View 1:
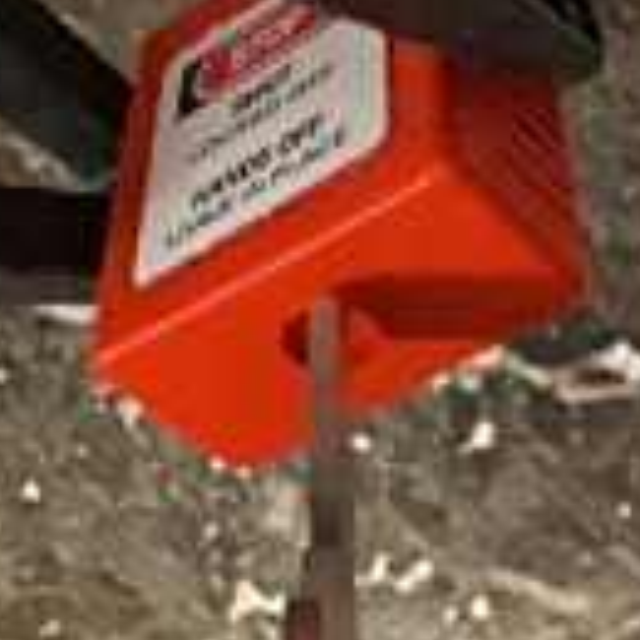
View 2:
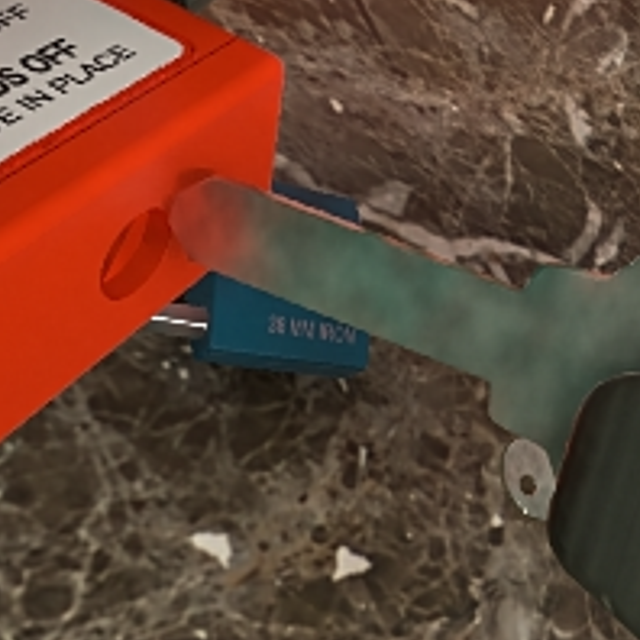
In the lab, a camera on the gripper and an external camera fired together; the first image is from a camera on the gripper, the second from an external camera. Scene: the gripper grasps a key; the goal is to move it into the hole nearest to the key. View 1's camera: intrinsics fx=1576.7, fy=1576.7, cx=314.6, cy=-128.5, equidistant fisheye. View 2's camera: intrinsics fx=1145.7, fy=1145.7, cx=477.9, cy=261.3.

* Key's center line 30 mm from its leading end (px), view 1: (332, 608)

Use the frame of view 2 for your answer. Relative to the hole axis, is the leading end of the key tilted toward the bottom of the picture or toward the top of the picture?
Down

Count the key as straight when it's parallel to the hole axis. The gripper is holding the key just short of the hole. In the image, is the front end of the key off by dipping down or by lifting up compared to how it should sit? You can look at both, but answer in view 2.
down
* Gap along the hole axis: 1.3 mm
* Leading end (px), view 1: (329, 311)
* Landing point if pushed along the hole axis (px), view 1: (330, 299)
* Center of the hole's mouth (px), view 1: (331, 340)
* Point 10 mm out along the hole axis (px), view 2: (237, 312)
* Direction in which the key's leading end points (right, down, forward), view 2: [-0.91, -0.34, 0.21]
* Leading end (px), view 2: (176, 205)
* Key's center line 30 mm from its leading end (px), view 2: (523, 340)
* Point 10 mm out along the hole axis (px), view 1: (329, 436)
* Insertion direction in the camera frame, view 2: [-0.86, -0.46, 0.23]
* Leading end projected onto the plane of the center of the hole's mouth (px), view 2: (164, 198)
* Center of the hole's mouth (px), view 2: (136, 254)
